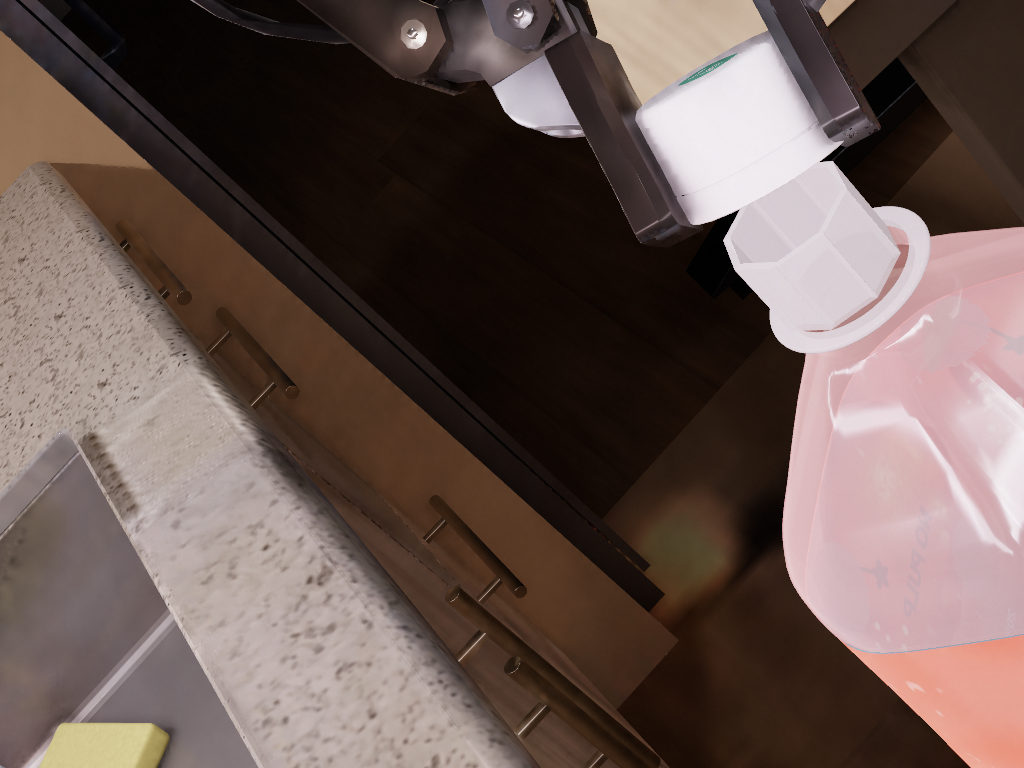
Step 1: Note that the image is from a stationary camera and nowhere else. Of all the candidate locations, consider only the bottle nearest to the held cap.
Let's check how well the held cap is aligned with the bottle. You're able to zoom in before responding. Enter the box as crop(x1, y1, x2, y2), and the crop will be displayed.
crop(690, 20, 1000, 330)
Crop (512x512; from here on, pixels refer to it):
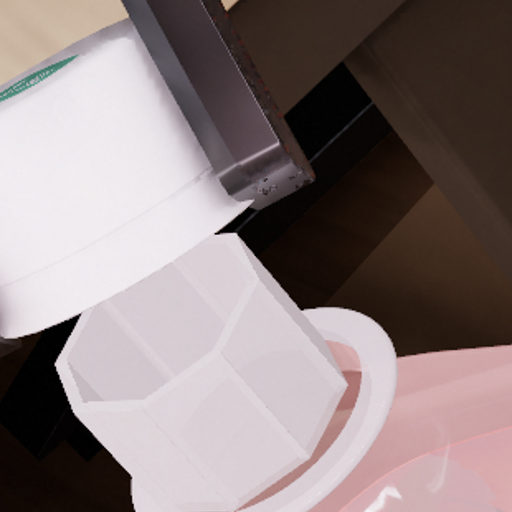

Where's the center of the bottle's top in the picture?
(154, 322)

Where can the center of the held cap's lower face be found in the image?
(131, 261)

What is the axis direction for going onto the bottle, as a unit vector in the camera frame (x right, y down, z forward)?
[0.62, 0.59, 0.51]

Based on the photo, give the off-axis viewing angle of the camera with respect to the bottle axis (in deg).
57°

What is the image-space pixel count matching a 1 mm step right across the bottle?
9.6

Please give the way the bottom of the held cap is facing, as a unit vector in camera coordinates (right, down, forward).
[0.52, 0.83, 0.19]

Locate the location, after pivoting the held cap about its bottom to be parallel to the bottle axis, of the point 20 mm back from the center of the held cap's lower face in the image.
(21, 135)

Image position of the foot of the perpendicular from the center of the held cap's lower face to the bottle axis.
(115, 278)

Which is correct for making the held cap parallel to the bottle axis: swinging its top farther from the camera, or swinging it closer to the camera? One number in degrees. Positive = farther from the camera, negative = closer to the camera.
-22

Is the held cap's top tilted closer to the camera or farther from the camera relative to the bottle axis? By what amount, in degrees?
Farther, 22°

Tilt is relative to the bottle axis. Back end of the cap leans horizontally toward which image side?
Right

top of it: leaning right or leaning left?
right

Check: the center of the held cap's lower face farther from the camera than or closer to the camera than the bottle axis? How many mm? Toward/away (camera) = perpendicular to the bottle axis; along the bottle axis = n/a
Farther, 0.3 mm
